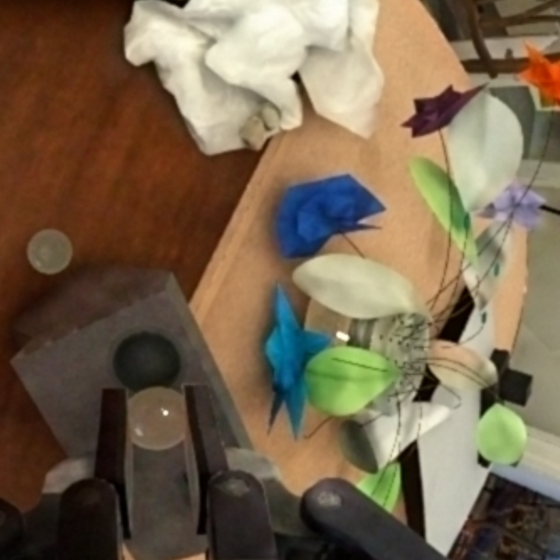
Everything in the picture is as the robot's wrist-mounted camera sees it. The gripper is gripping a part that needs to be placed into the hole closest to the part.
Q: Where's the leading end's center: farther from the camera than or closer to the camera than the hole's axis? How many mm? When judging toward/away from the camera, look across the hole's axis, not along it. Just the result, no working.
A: 4.4 mm farther
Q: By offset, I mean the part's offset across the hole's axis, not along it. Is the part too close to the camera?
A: No.
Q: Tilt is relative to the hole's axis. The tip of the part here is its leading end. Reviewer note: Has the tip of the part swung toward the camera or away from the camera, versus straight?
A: The tip has swung 6° toward the camera.
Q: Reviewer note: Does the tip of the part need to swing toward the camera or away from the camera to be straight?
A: The tip needs to swing 6° away from the camera.
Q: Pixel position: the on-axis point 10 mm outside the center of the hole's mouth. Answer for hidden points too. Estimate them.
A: (142, 376)
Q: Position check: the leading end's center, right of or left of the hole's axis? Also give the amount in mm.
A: 6.8 mm right
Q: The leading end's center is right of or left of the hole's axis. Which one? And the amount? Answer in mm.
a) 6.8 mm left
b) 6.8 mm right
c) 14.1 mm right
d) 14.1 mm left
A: b
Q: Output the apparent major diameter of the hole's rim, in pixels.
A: 68
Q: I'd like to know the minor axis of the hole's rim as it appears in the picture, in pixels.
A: 62
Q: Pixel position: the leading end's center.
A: (156, 410)
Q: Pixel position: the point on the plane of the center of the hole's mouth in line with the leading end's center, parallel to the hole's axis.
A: (163, 381)
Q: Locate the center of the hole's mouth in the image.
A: (146, 363)
